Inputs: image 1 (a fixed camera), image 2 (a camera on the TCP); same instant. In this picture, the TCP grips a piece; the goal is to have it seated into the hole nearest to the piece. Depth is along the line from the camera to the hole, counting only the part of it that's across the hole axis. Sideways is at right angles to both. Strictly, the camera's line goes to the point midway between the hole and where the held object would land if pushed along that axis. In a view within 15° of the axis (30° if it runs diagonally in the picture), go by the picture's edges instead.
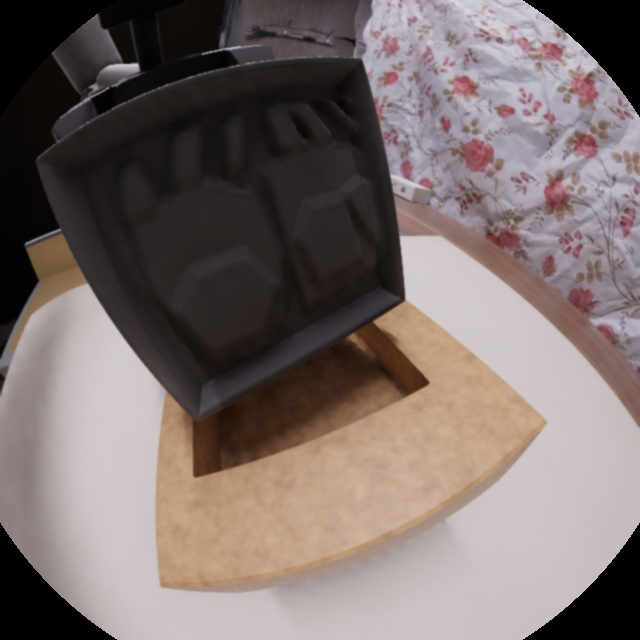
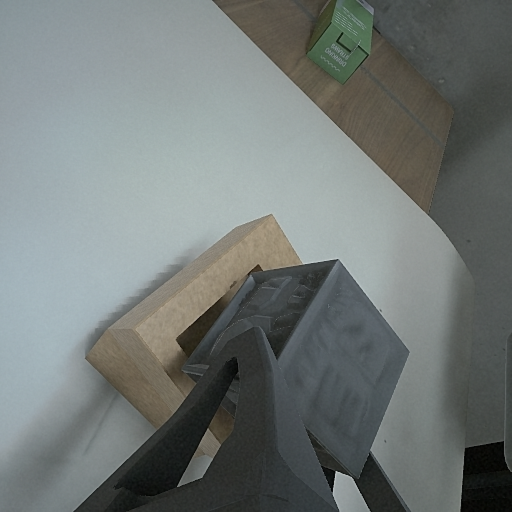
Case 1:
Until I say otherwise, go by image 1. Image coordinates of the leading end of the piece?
[267, 309]

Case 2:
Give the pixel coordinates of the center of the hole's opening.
[282, 357]

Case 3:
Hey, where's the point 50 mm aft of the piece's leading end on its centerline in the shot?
[199, 133]

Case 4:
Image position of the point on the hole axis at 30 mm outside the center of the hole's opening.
[243, 261]

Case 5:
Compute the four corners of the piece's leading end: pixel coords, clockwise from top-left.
[181, 315], [306, 252], [406, 301], [197, 424]

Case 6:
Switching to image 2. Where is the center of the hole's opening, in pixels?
[252, 345]

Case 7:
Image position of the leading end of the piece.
[256, 356]

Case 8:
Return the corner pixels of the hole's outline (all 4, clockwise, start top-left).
[174, 339], [258, 263], [314, 350], [245, 435]

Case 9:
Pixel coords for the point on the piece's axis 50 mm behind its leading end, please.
[340, 365]

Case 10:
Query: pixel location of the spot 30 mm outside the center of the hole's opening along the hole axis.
[292, 348]

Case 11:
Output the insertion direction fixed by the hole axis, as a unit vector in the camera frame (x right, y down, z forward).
[-0.57, 0.14, 0.81]

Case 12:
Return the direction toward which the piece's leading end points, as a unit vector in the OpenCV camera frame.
[-0.60, 0.13, 0.79]

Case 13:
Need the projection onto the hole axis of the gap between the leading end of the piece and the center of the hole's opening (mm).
12.3 mm

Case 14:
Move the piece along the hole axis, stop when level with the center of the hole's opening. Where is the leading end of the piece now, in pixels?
[241, 354]

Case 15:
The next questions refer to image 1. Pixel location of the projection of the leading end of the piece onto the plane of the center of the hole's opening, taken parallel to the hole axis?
[280, 341]

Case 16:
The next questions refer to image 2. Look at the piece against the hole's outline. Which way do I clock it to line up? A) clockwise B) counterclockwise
A

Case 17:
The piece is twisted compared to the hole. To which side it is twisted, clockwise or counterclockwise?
Counterclockwise

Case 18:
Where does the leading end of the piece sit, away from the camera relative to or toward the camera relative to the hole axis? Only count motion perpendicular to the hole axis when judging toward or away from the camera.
toward

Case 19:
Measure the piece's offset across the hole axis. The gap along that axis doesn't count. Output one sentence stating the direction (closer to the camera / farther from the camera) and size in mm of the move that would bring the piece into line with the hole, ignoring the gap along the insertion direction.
Move it 6.0 mm farther from the camera.

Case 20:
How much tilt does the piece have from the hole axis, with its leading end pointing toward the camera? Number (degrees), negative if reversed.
2

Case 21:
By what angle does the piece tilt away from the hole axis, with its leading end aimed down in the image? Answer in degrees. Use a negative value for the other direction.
-1

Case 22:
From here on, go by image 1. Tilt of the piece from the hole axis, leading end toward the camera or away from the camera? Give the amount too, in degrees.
away, 1 degree

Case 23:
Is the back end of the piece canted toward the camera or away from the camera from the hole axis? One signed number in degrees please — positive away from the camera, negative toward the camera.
-1
